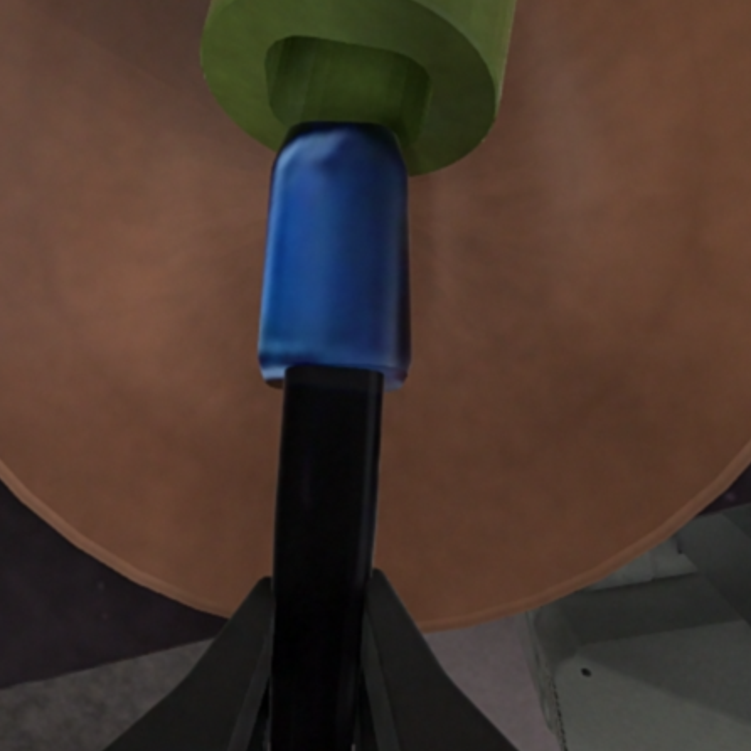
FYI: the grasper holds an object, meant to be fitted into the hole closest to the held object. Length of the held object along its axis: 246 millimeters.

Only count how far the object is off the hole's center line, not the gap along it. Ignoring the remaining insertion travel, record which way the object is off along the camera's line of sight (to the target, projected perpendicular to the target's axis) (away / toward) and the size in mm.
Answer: Away, 7 mm
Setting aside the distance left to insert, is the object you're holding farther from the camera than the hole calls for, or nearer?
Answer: Farther
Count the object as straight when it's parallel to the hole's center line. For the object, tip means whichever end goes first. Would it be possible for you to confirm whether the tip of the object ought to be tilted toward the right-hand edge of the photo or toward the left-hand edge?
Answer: It ought to be tilted toward the right-hand edge.
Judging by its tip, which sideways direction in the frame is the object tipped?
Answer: Left
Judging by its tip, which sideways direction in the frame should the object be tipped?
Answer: Right
